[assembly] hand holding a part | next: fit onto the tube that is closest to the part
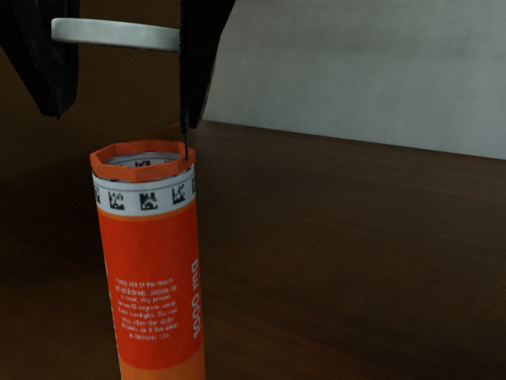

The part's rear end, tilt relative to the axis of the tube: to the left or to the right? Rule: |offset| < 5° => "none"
Right

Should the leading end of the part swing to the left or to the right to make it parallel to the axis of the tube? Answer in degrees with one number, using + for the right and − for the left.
6.9

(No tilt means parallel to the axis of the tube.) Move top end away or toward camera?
toward

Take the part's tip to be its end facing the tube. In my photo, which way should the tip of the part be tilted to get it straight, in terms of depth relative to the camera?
Away from the camera

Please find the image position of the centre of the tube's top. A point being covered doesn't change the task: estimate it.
[142, 152]

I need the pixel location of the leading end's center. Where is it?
[125, 47]

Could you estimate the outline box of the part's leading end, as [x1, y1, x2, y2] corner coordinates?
[51, 40, 193, 53]

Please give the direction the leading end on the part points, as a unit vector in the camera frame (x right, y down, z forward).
[-0.09, 0.96, 0.25]

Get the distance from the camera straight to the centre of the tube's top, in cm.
13.5 cm

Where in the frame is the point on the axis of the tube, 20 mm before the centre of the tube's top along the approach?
[135, 79]

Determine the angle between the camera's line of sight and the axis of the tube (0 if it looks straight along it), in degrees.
73.8°

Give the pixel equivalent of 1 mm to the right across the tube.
3.7

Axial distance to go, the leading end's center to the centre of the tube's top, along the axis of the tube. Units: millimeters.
28.0 mm

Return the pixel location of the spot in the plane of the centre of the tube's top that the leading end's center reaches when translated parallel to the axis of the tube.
[136, 154]

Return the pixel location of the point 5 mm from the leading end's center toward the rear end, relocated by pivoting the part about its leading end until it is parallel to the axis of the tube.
[122, 26]

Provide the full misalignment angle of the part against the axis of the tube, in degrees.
8.7°
